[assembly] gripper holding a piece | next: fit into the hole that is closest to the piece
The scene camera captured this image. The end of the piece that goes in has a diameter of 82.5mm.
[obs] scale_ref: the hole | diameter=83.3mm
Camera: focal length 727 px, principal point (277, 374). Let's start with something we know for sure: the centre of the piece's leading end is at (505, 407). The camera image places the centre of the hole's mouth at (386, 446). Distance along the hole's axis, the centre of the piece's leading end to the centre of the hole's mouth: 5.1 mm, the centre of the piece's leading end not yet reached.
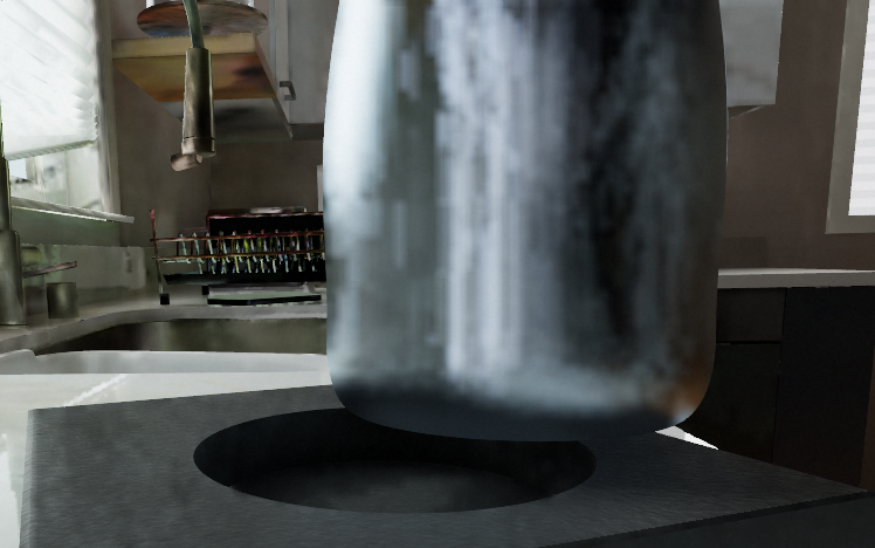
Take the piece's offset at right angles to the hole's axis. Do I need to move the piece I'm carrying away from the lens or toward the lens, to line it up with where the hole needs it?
I need to move it toward the lens.
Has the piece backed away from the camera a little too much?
Yes
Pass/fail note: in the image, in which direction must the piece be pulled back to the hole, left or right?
Left
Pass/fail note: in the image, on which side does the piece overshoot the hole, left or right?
Right
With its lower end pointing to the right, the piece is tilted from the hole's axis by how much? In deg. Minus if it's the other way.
0.4
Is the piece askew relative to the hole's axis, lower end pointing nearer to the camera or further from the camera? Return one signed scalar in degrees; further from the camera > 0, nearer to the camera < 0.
-1.5
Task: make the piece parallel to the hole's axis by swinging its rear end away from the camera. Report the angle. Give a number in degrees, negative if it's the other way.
-1.5
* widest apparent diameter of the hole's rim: 402 px
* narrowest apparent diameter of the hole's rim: 106 px
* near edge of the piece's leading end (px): (520, 444)
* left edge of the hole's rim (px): (204, 439)
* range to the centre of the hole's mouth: 16.0 cm
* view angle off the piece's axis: 79.8°
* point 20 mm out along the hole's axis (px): (386, 354)
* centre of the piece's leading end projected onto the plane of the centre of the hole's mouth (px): (504, 429)
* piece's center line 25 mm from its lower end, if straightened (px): (508, 299)
